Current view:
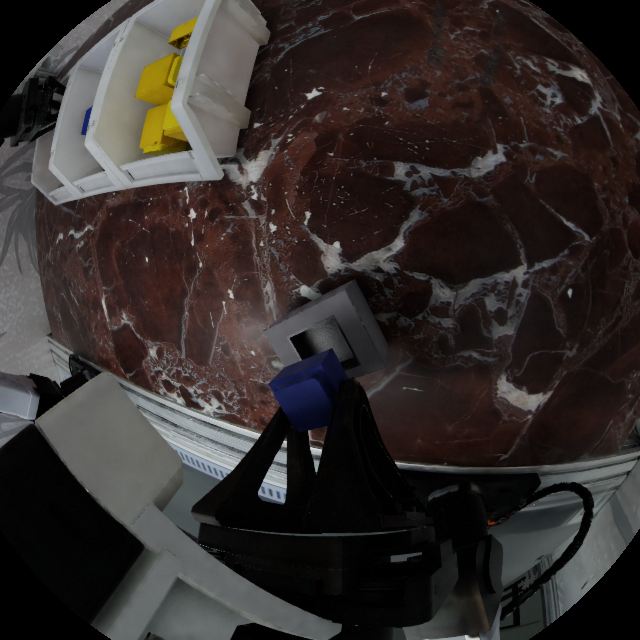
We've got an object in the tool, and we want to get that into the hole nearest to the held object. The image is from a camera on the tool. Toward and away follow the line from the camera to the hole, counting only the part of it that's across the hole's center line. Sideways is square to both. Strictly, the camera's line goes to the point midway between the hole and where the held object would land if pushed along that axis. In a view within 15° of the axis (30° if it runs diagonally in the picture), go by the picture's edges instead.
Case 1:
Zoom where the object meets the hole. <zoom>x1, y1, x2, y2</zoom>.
<zoom>240, 270, 400, 430</zoom>
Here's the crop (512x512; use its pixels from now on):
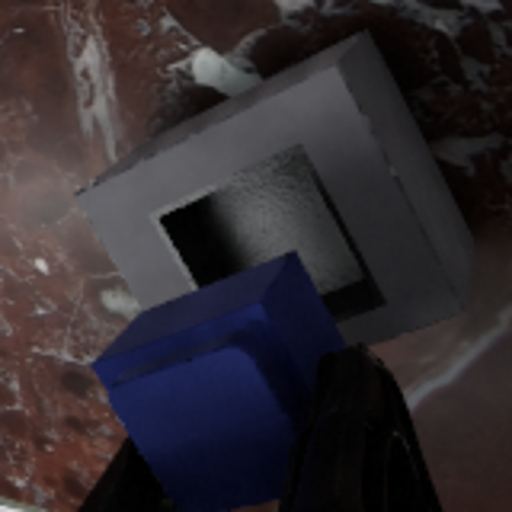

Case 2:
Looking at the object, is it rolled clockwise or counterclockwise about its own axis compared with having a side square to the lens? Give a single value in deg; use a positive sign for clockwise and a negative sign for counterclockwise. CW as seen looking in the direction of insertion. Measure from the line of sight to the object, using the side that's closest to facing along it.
35

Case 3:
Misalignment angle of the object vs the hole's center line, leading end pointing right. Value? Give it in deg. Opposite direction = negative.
2

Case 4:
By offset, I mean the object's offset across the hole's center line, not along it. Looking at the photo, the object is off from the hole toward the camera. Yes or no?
No

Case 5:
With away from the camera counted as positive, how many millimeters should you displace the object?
-2 mm

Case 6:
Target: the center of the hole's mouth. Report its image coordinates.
(265,259)

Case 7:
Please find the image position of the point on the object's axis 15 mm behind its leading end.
(230,408)

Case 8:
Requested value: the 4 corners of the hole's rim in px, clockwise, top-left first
(157,217), (297,152), (377,300), (236,352)

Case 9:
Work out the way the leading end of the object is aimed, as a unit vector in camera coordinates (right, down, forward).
[0.29, -0.28, 0.91]

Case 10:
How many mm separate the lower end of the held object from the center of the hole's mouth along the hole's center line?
28 mm

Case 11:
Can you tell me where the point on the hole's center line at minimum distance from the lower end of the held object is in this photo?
(221,326)

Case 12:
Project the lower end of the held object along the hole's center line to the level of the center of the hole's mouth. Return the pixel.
(296,289)

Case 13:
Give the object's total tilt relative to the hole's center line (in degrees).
2
